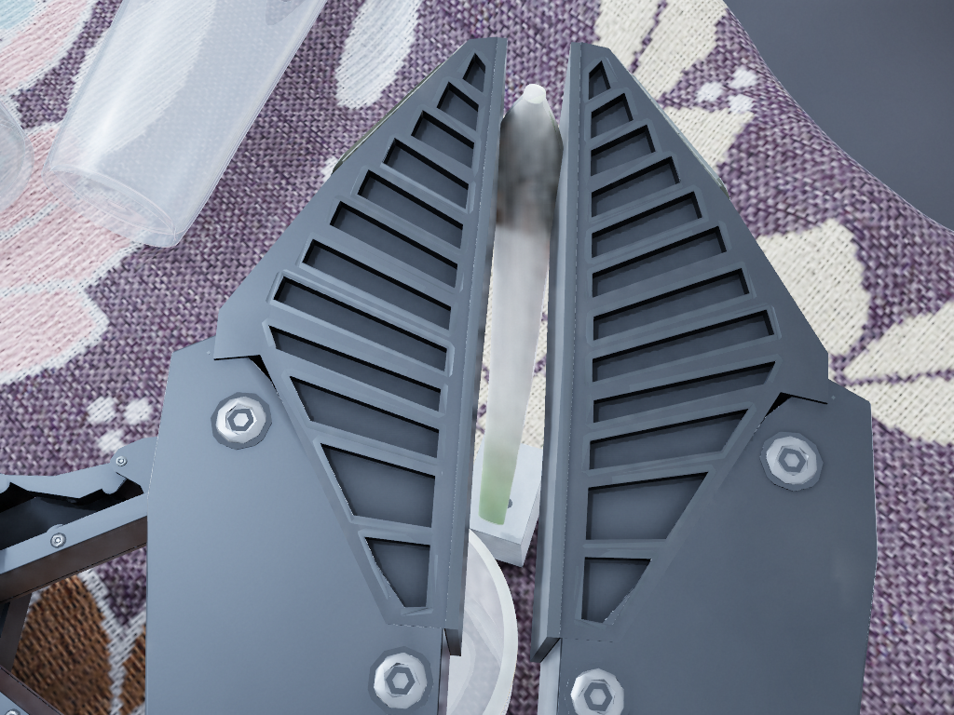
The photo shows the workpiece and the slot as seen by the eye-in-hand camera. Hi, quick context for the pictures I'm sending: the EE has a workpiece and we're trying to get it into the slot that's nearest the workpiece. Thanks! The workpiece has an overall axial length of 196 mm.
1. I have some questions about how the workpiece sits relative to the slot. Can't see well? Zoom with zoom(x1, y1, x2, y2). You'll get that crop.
zoom(450, 460, 560, 570)
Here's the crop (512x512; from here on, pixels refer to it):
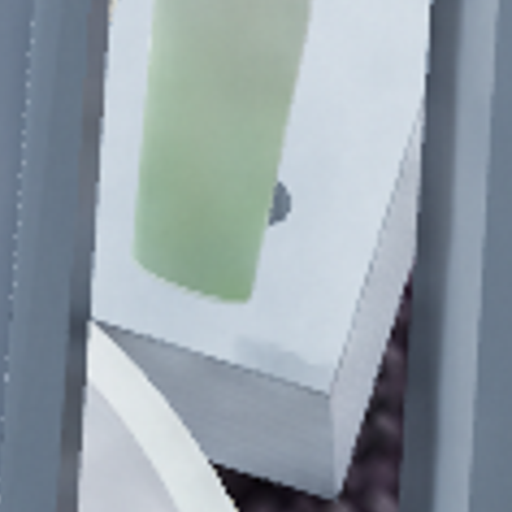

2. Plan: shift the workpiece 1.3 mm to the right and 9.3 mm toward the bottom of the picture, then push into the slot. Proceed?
Not yet. That move goes the wrong way. Swing the workpiece's back end 4° to the left, pivoting on its bottom. Shift the workpiece 1.3 mm to the right and 9.3 mm toward the top of the picture. Then push it straight in.

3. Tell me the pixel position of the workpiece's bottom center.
(191, 277)

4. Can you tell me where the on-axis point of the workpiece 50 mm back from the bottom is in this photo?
(213, 65)

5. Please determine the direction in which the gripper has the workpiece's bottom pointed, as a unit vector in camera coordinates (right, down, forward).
[-0.01, 0.40, 0.92]

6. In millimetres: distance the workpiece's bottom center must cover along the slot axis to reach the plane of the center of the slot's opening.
Unclear when looking along the axis: probably 8 to 38 mm. A look from the side would help.

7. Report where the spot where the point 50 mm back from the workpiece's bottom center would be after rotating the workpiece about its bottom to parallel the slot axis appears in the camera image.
(152, 62)

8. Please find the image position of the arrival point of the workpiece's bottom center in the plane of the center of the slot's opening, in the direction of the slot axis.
(198, 319)
